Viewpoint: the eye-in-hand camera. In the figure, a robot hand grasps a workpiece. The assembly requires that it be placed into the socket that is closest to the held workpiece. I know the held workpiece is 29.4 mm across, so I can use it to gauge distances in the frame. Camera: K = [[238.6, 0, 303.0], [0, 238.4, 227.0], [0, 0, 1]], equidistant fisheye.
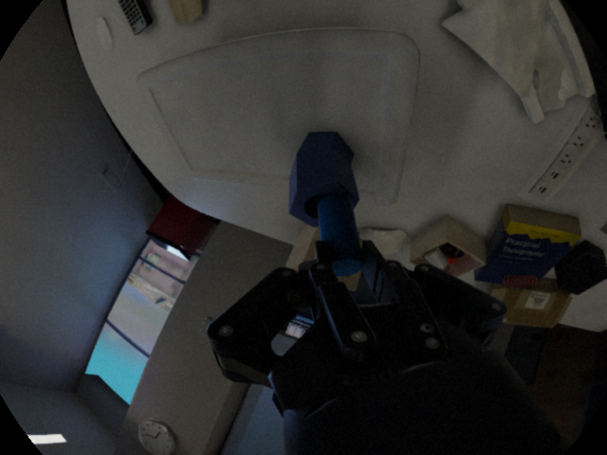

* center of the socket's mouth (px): (323,207)
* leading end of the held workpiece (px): (334,204)
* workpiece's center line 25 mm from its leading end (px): (338,229)
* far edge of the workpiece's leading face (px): (335,214)
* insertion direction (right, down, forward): [-0.03, -0.82, 0.58]
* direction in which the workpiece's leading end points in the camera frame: [-0.04, -0.82, 0.56]
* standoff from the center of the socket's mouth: 2 mm
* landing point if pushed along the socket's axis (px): (334,202)

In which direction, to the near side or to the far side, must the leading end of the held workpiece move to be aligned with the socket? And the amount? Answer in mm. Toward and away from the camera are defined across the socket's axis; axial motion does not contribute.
4 mm to the far side

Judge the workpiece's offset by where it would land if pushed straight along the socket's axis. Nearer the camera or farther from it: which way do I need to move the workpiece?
Farther from it.

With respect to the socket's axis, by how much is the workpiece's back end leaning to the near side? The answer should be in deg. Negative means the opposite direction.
-1

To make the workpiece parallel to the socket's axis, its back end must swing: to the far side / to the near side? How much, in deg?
1° to the near side
